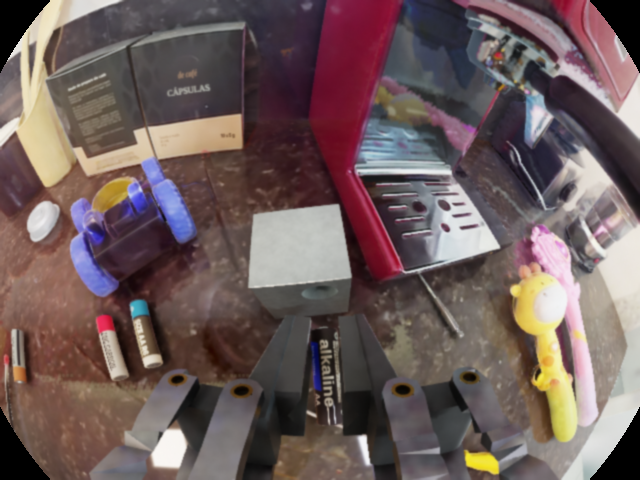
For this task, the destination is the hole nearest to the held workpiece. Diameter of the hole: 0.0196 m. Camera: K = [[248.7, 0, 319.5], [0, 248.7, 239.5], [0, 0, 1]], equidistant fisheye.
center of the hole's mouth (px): (319, 293)
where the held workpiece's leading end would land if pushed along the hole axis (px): (319, 292)
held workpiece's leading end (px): (323, 327)
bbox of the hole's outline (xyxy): [301, 285, 337, 299]
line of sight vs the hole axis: 68°

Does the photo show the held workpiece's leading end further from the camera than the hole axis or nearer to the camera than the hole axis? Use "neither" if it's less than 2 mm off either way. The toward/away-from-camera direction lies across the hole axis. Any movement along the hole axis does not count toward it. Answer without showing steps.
neither

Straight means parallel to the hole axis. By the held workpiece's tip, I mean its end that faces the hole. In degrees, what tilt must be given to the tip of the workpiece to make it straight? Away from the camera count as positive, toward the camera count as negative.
+4°

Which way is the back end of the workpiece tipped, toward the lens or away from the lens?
Away from the lens
